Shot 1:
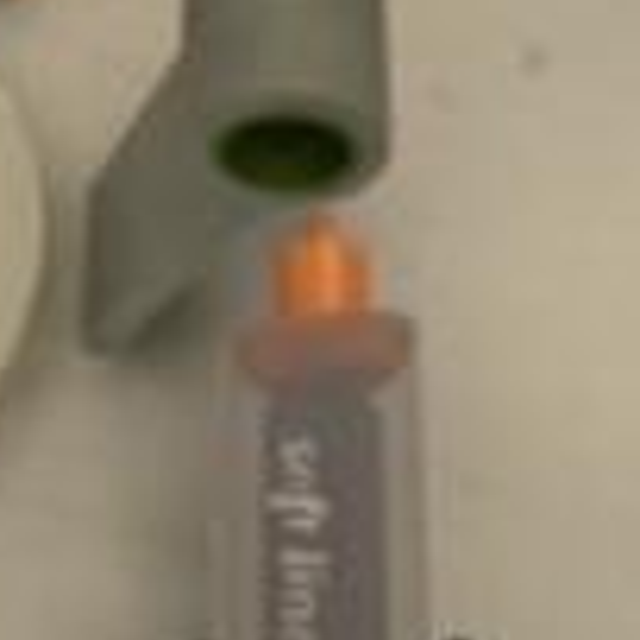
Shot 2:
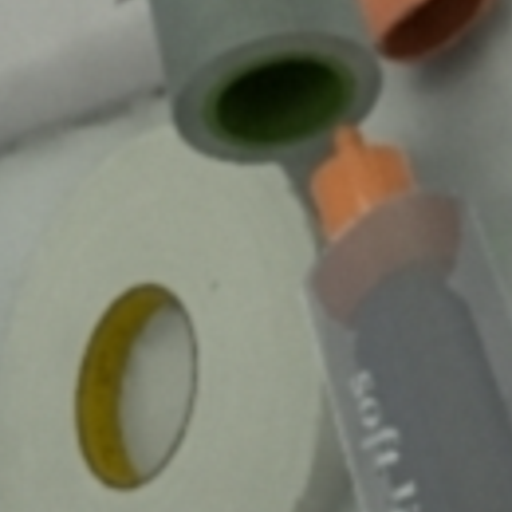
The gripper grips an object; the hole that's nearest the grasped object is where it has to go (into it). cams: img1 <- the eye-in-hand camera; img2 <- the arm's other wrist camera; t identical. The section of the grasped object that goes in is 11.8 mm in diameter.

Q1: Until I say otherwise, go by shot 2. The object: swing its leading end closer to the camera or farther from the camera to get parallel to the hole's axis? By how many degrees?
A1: 2 deg farther

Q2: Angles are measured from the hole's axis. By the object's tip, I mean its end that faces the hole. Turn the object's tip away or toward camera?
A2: away

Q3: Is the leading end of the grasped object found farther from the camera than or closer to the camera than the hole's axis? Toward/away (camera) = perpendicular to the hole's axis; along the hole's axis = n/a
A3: Farther

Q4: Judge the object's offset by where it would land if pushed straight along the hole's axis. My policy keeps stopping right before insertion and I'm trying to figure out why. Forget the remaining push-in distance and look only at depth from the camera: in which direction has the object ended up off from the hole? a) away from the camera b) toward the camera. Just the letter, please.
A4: a
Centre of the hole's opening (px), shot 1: (286, 154)
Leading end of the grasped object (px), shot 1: (320, 210)
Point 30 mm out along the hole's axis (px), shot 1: (288, 379)
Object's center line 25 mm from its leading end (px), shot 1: (322, 397)
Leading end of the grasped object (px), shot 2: (344, 127)
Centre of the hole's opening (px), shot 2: (280, 102)
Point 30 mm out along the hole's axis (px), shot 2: (337, 317)
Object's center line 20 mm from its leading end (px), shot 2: (390, 269)
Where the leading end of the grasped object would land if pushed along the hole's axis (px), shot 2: (335, 98)
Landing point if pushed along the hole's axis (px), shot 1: (319, 178)
